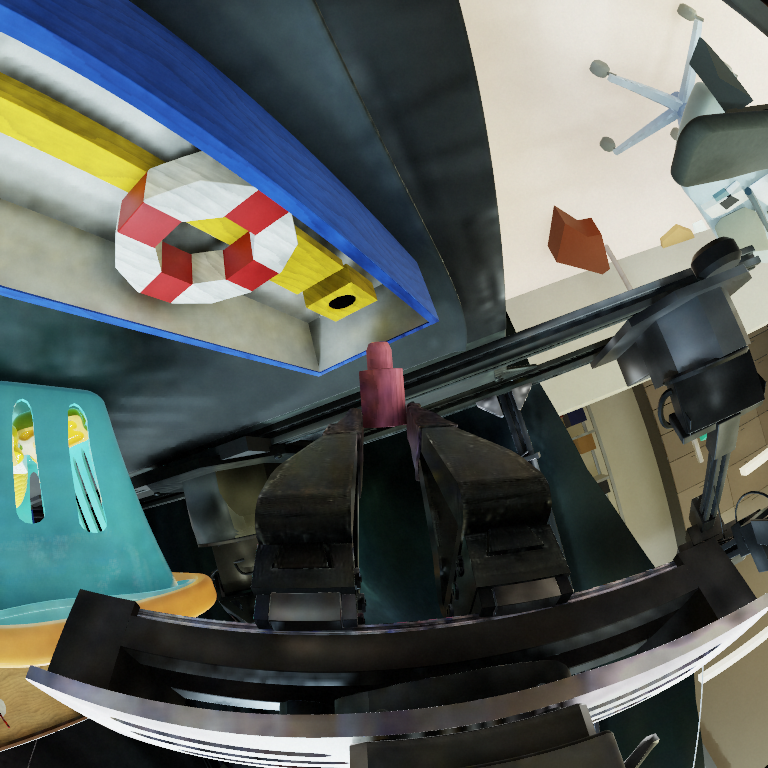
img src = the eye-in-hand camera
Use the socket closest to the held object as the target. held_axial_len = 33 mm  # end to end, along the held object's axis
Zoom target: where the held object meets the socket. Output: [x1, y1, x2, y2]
[280, 260, 460, 440]
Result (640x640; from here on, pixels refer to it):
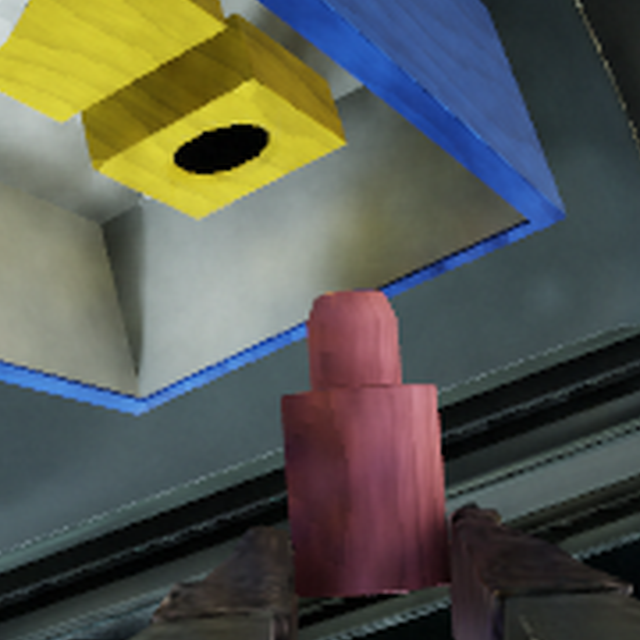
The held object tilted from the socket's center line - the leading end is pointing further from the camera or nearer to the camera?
Nearer
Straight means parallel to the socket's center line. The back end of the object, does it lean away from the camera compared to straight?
Yes
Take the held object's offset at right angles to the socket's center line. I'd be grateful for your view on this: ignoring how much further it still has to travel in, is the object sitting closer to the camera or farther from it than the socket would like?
farther
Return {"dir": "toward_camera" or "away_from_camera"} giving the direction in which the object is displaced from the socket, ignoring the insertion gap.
{"dir": "away_from_camera"}
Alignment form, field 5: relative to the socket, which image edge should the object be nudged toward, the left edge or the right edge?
Left edge
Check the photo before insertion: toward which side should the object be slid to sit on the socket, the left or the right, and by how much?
The left, 9.1 mm
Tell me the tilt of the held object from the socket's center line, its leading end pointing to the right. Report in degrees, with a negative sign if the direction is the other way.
12
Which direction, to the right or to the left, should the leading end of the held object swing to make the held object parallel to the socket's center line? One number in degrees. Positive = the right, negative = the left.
-12
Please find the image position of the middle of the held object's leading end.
(348, 294)
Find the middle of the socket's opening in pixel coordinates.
(223, 155)
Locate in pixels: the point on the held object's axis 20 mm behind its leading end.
(362, 473)
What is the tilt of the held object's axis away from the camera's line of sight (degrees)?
81
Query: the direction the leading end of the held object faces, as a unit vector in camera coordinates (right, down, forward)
[-0.08, -1.00, 0.04]
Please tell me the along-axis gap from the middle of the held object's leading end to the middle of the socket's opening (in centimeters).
1.92
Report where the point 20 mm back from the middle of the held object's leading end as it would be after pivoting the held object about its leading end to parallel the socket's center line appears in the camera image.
(399, 460)
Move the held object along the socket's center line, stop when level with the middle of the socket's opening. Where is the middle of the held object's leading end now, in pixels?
(304, 149)
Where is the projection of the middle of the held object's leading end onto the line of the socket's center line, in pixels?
(265, 304)
